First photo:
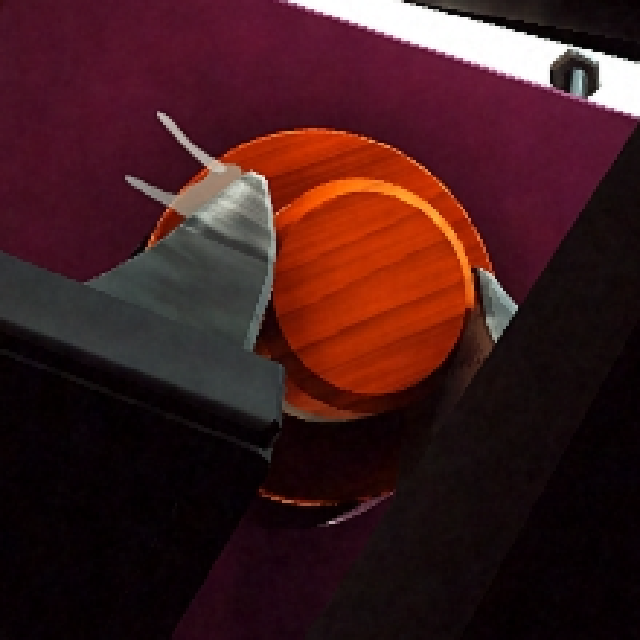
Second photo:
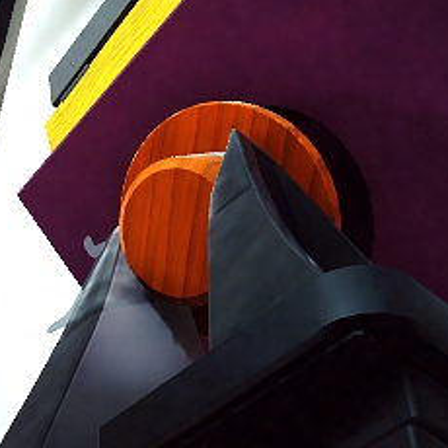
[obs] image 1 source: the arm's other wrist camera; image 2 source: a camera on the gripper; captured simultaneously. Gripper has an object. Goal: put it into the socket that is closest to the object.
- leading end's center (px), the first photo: [318, 315]
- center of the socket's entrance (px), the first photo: [288, 344]
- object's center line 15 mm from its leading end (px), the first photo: [367, 292]
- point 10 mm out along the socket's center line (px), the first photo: [310, 329]
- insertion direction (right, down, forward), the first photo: [-0.29, 0.28, 0.92]
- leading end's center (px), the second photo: [230, 220]
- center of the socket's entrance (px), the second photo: [266, 220]
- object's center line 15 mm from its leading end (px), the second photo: [180, 232]
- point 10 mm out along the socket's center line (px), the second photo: [234, 229]
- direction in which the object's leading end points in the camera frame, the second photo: [0.46, -0.06, 0.89]
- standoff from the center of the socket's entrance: 10.1 mm
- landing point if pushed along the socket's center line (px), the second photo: [262, 211]
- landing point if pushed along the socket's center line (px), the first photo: [295, 332]
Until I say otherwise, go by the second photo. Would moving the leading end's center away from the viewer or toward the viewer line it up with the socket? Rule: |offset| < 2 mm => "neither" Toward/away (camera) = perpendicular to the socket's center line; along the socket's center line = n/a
neither
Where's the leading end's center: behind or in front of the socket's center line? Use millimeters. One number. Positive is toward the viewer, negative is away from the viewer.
-0.3
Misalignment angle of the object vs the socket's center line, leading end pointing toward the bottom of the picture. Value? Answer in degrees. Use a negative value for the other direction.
1
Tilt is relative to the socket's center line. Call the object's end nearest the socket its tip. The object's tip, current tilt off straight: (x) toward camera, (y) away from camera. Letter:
y
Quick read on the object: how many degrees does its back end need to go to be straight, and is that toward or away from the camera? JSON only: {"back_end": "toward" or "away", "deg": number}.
{"back_end": "away", "deg": 4}
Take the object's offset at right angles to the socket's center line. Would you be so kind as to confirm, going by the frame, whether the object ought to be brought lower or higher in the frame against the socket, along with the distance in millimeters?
Lower, 1.5 mm
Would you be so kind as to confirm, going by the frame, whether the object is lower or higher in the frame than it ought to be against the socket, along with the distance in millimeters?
Higher, 1.5 mm
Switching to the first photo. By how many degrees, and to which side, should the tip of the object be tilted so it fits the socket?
3° to the right
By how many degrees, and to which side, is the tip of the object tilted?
3° to the left
